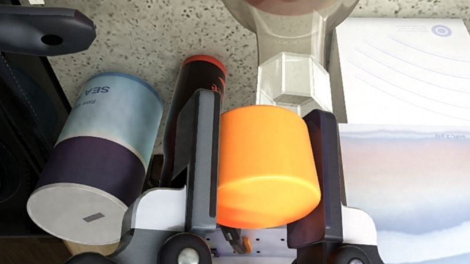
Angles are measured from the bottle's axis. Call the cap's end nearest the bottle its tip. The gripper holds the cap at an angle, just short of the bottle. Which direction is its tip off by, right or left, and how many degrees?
Left, 8 degrees
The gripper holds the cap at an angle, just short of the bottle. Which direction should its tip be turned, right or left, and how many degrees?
Right, 8 degrees
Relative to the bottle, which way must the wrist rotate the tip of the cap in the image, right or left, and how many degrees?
Right, 8 degrees
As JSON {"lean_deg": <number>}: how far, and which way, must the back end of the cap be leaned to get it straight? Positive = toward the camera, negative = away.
{"lean_deg": 10}
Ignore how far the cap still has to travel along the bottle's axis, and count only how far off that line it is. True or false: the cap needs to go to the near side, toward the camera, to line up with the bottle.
False
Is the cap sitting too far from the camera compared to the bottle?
No
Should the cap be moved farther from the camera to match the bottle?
Yes
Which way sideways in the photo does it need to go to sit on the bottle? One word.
right
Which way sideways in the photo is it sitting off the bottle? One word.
left
